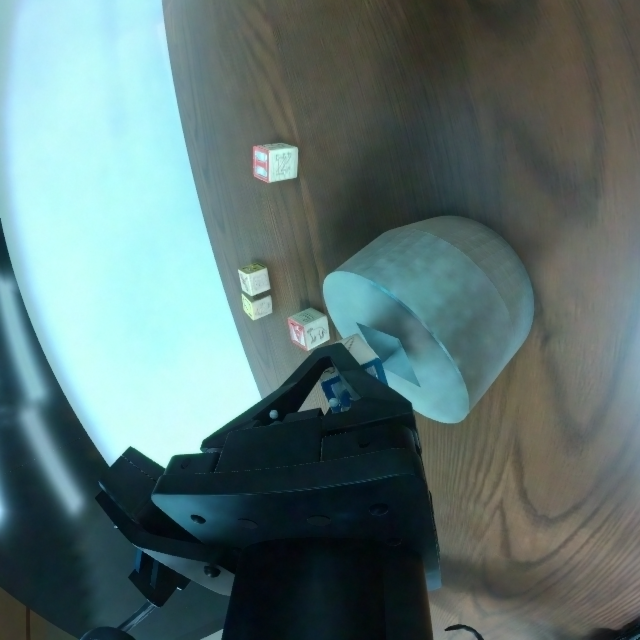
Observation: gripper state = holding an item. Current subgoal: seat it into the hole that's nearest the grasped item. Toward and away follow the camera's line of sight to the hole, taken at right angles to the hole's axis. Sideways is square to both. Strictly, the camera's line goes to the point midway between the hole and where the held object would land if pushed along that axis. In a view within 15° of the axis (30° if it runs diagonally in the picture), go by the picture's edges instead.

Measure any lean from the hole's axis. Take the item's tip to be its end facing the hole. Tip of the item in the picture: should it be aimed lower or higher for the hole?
higher
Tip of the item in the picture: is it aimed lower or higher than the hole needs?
lower
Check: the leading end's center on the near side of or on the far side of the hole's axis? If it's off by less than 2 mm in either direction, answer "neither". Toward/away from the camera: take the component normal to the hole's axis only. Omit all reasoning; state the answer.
neither
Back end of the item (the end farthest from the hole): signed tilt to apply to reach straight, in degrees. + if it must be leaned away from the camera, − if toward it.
-7°
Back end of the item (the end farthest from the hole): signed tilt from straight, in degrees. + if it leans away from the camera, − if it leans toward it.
7°
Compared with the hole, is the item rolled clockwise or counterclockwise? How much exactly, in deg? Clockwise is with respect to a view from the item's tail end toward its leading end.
counterclockwise, 1°
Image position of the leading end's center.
[376, 366]
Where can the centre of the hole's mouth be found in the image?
[388, 354]
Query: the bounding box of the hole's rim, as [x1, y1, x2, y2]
[355, 322, 421, 387]
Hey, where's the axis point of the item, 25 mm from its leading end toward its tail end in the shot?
[332, 386]
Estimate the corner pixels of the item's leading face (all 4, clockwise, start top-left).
[359, 331], [380, 356], [393, 402], [373, 374]
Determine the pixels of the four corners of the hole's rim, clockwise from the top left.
[355, 322], [398, 338], [421, 387], [380, 366]
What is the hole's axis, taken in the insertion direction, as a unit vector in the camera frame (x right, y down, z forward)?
[0.75, -0.62, 0.25]
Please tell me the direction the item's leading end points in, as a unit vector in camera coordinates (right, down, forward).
[0.92, -0.39, 0.07]
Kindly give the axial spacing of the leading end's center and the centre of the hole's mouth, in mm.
9.5 mm
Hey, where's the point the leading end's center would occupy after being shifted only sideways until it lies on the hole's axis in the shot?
[375, 366]
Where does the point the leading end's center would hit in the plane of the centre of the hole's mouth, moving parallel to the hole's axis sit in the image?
[388, 354]
